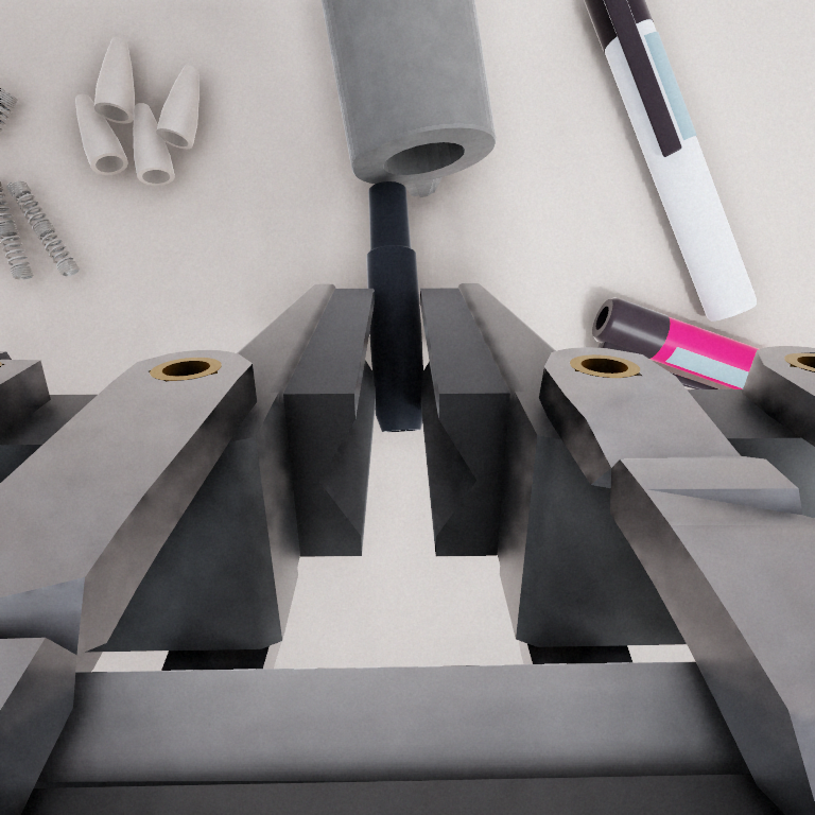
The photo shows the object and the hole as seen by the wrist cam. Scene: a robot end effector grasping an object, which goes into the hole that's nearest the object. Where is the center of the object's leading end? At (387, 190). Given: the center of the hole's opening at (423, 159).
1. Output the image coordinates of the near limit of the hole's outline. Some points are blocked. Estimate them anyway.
(423, 144)
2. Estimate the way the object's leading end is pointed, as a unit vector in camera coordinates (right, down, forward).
[-0.06, -0.99, 0.09]
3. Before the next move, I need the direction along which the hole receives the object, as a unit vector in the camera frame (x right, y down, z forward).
[-0.18, -0.98, -0.10]
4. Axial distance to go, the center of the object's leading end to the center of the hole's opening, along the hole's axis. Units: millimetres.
2.2 mm
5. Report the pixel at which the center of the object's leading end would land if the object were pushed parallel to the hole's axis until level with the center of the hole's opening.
(385, 180)
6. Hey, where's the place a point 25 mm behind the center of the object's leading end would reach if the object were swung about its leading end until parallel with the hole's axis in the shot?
(408, 309)
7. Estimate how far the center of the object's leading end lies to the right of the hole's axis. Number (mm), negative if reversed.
-8.3
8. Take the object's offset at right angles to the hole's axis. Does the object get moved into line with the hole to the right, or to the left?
right
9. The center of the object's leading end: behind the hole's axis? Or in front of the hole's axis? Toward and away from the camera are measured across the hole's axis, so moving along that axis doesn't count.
Behind
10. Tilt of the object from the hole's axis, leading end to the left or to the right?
Right
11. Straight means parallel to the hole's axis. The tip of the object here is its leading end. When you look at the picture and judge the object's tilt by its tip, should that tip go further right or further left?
The tip should go further left.
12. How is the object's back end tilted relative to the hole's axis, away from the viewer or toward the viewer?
Toward
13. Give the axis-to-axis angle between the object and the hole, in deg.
12.9
